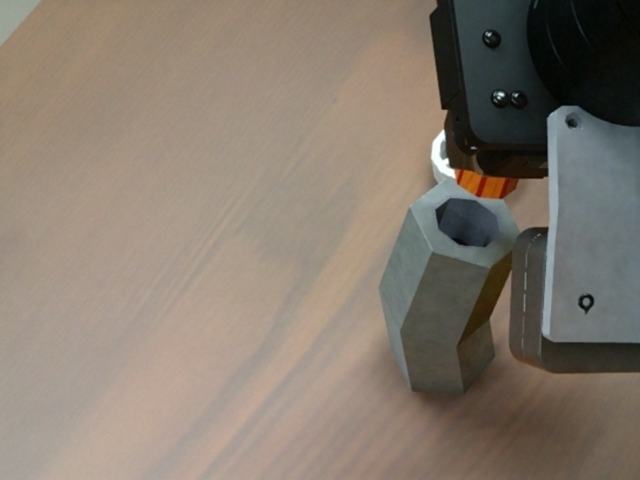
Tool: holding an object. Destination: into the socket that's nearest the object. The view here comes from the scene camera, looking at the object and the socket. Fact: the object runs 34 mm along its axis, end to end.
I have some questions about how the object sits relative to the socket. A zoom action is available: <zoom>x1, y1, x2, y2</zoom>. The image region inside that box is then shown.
<zoom>380, 140, 550, 310</zoom>
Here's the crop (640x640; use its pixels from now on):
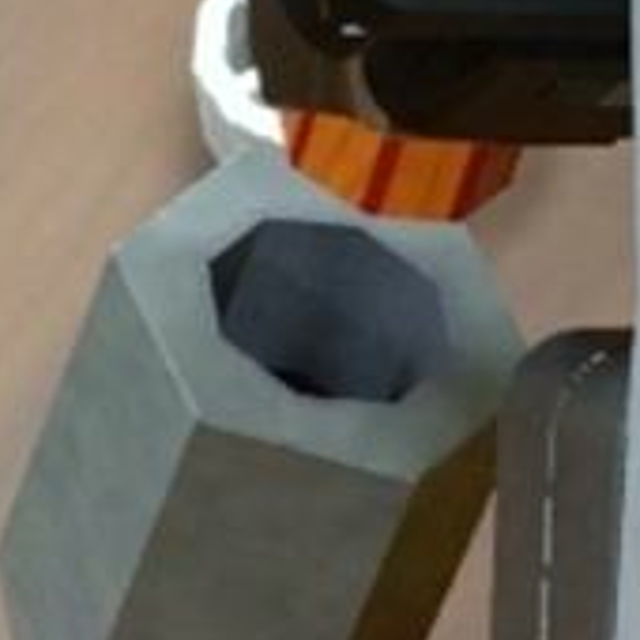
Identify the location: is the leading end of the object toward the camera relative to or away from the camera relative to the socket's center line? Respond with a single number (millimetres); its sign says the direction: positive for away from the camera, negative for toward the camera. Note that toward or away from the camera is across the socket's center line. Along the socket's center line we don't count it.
1.9
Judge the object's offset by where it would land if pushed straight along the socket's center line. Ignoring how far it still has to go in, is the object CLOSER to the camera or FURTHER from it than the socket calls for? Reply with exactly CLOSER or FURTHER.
FURTHER
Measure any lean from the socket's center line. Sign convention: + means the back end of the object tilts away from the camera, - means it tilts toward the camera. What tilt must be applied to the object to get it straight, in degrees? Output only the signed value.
-6
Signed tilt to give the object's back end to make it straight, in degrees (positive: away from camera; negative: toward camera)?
-6°
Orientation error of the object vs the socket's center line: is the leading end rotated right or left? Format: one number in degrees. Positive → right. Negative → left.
3
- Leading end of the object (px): (390, 147)
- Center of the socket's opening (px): (329, 309)
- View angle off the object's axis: 54 degrees
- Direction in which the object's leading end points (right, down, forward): [-0.22, 0.75, 0.63]
